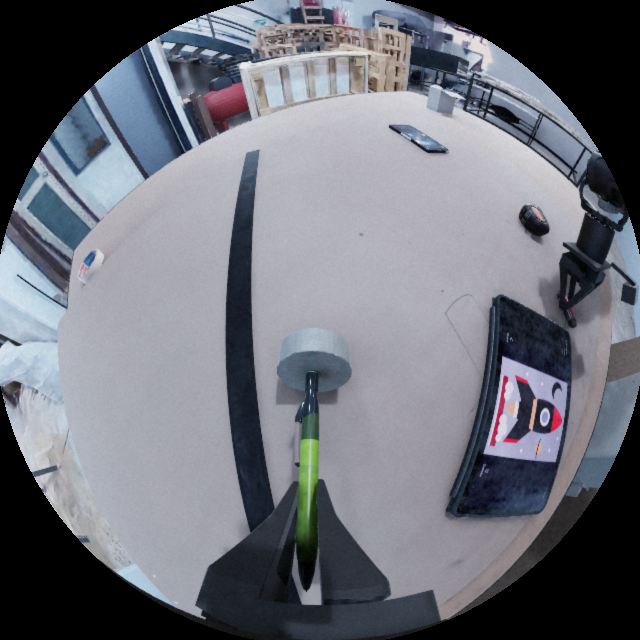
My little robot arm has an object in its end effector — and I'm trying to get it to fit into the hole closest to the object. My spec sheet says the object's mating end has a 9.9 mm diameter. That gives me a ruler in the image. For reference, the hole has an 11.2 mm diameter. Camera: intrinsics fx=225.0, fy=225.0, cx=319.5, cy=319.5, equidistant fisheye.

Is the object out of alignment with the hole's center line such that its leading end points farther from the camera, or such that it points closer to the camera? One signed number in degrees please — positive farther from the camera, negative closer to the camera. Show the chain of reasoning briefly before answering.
If it were straight, the object would be seen about 56° from end-on
It's seen about 57° from end-on
Its back end leans 57 - 56 = 1° farther from the camera, so its leading end points closer to the camera
Final answer: -1
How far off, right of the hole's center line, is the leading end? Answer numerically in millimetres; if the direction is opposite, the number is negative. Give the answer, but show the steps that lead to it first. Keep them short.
Leading end at (312, 373), hole at (314, 374)
Gap along the axis ≈ 0.1 mm
Pushed straight in, it lands at (312, 372)
Its miss has a component of 2.0 px left
Scale that way ≈ 1.34 px/mm
Offset = 2.0 / 1.34 = 1.5 mm
Final answer: -1.5
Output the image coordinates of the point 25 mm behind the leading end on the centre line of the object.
(311, 403)
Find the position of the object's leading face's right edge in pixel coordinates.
(317, 373)
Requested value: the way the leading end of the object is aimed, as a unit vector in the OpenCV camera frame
[0.01, -0.69, 0.72]
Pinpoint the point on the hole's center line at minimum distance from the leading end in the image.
(314, 374)
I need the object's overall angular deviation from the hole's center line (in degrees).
1
